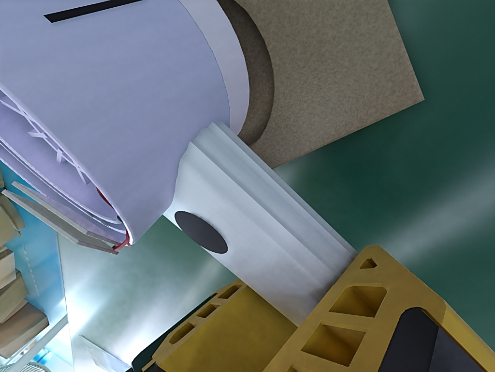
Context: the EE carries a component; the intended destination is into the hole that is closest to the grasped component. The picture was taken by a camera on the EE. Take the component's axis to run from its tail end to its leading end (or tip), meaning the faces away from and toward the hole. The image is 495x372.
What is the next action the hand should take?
Swing the component's tail end 12.2 degrees up in the image and 11.9 degrees towards the camera, pivoting on its leading end. Move the component 0.71 cm down in the image and 0.19 cm away from the camera. Then slide it straight in.
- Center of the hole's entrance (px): (196,88)
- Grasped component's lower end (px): (176,72)
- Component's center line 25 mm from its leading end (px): (122,103)
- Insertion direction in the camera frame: [0.35, -0.49, 0.80]
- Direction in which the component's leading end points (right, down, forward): [0.48, -0.66, 0.59]
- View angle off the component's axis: 49.0 degrees
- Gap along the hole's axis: 1.36 cm
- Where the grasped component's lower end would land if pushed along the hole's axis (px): (195,69)
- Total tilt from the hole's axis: 17.0 degrees
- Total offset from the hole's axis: 0.74 cm
